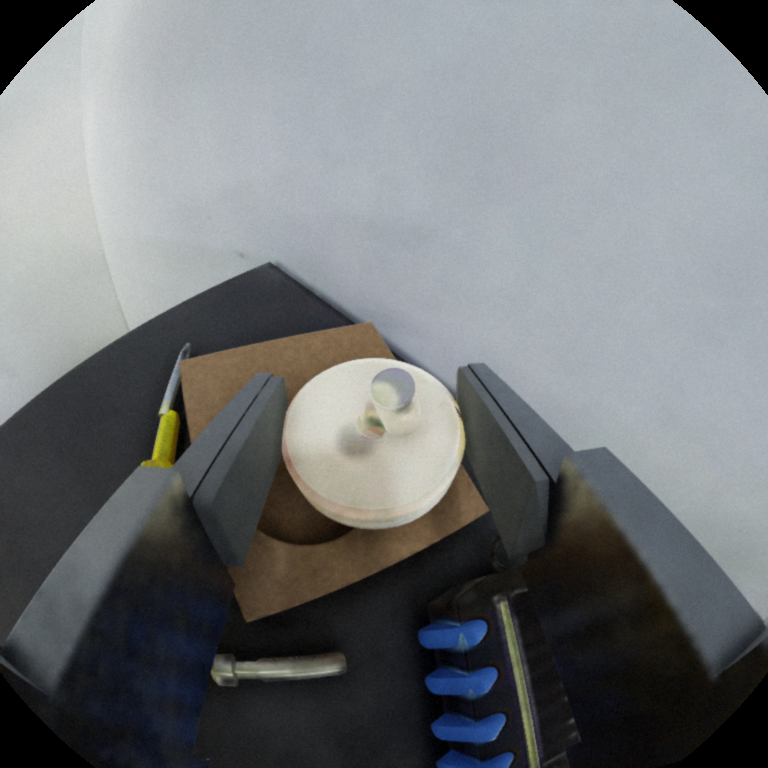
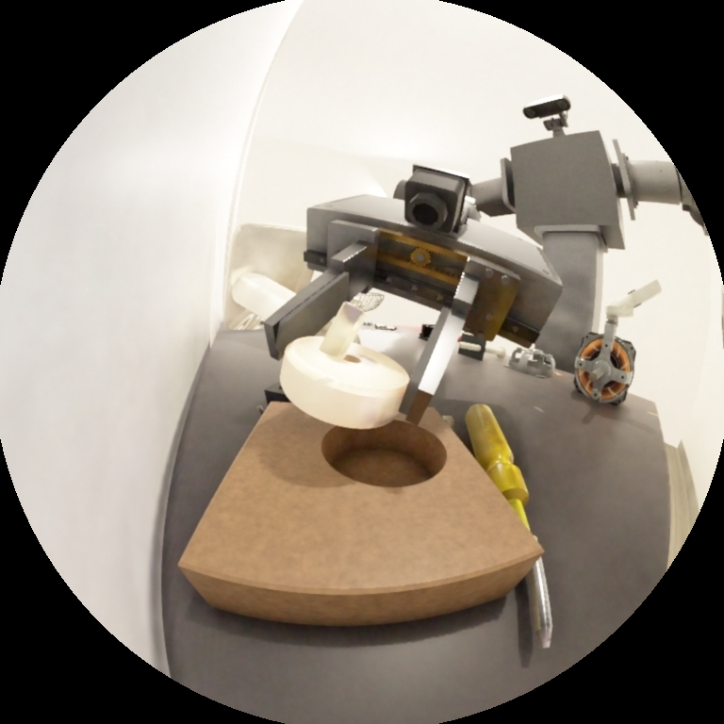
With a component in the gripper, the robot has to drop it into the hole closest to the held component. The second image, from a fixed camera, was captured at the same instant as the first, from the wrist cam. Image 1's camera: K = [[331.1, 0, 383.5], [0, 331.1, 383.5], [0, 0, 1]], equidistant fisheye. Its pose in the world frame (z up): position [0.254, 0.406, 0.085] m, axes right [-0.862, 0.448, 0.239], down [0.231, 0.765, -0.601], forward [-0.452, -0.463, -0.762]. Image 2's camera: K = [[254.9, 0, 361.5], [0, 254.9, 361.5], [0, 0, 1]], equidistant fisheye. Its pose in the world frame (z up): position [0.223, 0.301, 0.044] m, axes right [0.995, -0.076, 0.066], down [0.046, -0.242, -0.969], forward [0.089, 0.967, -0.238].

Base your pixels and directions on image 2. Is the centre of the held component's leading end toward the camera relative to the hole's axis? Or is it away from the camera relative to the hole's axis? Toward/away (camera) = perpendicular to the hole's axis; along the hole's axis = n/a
away

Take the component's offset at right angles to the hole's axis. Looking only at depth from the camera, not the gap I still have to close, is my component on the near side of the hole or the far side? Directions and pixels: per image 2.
It's on the far side.

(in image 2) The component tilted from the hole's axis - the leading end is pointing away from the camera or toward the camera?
away

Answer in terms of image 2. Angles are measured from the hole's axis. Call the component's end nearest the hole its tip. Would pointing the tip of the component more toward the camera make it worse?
No

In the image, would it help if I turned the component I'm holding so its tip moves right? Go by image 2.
Yes
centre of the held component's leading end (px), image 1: (374, 449)
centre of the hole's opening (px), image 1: (303, 470)
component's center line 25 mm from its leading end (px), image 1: (369, 387)
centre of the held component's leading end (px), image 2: (341, 392)
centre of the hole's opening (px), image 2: (384, 445)
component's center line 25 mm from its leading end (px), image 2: (362, 319)
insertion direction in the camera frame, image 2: [-0.07, 0.97, 0.24]
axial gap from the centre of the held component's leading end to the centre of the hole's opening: 16.4 mm
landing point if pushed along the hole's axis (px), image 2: (339, 435)
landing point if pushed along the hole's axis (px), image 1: (361, 474)
